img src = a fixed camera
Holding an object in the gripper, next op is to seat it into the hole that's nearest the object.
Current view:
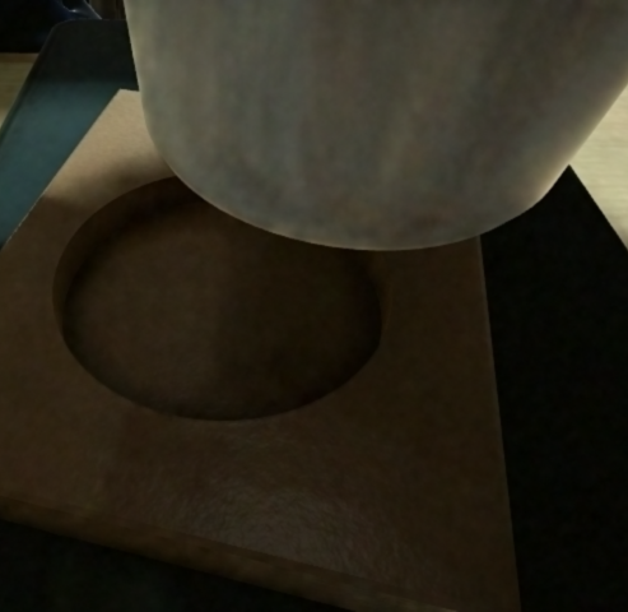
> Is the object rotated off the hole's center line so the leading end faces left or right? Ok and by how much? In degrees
left, 1.0°
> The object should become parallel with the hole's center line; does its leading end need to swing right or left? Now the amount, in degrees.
right, 1.0°
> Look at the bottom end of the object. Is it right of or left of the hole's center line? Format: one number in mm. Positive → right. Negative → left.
21.1
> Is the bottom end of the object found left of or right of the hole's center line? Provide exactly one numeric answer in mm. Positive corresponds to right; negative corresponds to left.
21.1
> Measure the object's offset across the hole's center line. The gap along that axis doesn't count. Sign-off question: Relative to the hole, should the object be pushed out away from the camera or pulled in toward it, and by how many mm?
In toward the camera, 7.6 mm
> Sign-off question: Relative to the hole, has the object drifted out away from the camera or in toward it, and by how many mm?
Out away from the camera, 7.6 mm
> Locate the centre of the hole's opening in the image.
(222, 270)
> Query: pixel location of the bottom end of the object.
(342, 123)
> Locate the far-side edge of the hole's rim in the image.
(241, 172)
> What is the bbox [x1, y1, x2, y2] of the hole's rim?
[52, 171, 391, 420]
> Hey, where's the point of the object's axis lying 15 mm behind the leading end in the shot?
(360, 40)
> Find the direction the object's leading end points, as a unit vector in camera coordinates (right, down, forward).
[-0.03, 0.65, 0.76]
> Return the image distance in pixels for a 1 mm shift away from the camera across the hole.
3.2
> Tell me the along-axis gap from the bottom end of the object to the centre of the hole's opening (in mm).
34.1 mm
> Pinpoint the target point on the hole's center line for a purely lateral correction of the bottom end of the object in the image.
(224, 136)
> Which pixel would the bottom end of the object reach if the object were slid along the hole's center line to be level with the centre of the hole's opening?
(316, 256)
